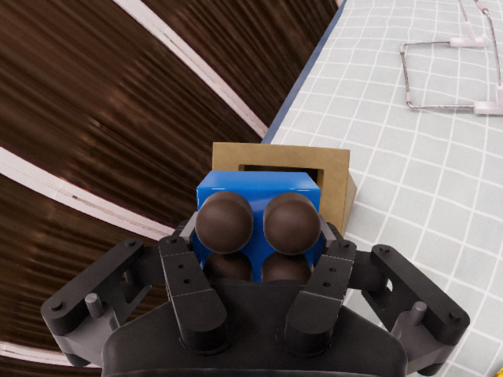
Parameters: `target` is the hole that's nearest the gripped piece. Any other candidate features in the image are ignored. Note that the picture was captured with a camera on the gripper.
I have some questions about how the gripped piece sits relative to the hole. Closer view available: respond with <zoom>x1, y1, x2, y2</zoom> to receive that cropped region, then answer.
<zoom>160, 150, 360, 350</zoom>
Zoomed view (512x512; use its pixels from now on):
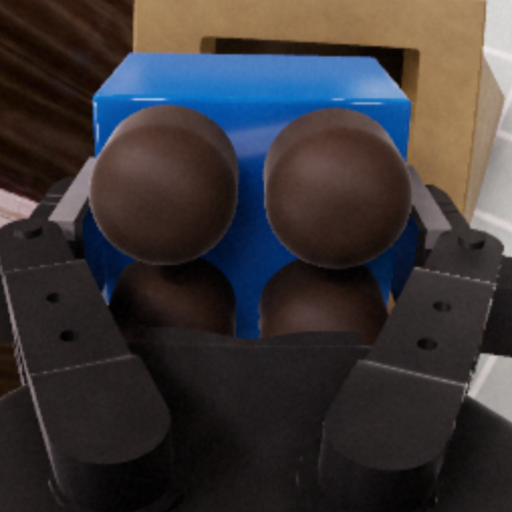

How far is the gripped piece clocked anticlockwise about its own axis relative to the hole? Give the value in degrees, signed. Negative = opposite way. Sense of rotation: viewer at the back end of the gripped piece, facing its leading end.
1

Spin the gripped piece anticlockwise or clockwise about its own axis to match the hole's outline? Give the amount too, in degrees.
Clockwise, 1 degree

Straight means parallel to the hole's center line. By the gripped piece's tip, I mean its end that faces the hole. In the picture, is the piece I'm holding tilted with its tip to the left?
Yes

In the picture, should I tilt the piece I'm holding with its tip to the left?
No

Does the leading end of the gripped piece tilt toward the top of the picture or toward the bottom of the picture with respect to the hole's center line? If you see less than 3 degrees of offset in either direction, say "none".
Up

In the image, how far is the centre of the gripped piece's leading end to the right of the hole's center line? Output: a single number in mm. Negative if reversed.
-14
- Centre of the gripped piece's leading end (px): (249, 171)
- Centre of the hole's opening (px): (304, 149)
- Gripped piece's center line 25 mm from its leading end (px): (249, 214)
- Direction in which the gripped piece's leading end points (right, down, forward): [0.03, -0.28, 0.96]

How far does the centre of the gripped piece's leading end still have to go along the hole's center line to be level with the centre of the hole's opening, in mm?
Hard to tell from nearly end-on: about 16 to 36 mm. A look from the side would settle it.
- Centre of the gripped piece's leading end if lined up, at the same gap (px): (303, 172)
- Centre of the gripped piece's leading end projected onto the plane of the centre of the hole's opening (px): (257, 149)
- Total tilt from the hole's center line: 8 degrees
